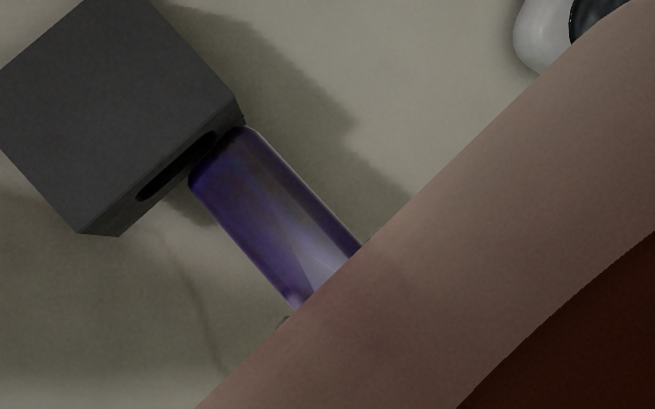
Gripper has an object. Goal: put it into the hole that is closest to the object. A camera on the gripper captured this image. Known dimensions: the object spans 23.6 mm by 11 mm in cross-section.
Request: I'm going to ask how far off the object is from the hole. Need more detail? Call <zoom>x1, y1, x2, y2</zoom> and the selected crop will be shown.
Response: <zoom>90, 20, 390, 320</zoom>
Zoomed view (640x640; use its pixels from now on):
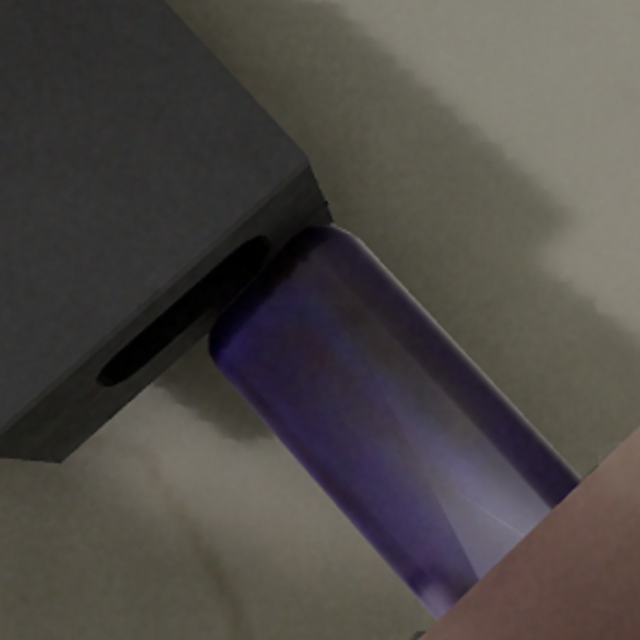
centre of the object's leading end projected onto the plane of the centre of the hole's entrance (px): (260, 272)
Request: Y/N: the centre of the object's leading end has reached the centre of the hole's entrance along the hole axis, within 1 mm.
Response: yes
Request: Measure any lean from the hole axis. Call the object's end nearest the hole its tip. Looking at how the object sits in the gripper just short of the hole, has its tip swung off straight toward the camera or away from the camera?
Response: Its tip has swung 10.8° away from the camera.
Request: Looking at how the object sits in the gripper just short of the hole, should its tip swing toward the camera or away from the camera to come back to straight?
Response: Its tip should swing 10.8° toward the camera.
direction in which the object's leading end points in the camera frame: [-0.66, -0.71, 0.22]
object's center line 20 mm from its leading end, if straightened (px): (372, 395)
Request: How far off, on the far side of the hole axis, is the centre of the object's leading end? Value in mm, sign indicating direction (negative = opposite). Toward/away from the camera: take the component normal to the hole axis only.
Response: 10.1
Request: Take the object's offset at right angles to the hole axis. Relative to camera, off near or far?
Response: Far
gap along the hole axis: 0.8 mm
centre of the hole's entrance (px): (185, 311)
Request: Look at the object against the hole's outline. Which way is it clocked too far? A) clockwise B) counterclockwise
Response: B
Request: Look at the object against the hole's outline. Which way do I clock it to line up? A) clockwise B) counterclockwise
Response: A
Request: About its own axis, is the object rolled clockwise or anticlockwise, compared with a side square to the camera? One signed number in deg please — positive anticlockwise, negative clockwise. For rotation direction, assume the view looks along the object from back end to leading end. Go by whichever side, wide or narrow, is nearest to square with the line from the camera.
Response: 13.3
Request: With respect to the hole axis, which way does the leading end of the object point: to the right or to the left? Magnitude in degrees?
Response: 0.8° right
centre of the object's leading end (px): (264, 276)
